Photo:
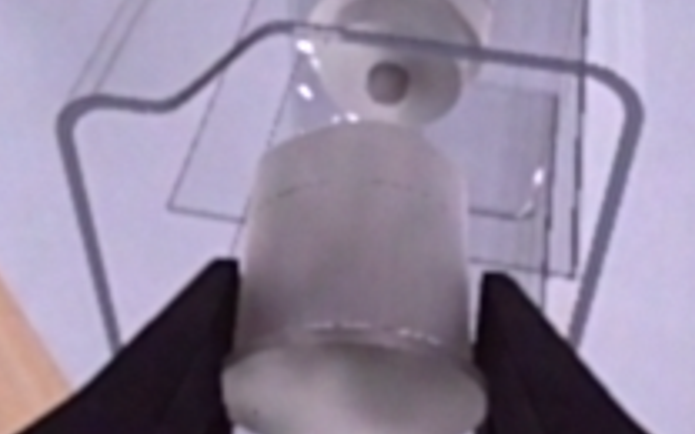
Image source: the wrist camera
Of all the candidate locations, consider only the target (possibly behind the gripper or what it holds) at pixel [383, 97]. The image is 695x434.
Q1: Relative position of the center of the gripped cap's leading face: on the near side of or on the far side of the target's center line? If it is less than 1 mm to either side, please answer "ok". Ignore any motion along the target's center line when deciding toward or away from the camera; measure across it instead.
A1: Near side

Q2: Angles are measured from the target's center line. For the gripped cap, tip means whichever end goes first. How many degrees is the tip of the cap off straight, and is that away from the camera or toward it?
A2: 4°, toward the camera
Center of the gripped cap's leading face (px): x=359, y=184
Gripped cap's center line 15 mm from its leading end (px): x=354, y=302
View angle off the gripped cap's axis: 55°
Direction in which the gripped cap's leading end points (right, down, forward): [0.06, -0.74, 0.67]
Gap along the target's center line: 17.6 mm
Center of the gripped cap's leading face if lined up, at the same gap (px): x=357, y=202
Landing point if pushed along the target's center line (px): x=385, y=80
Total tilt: 11°
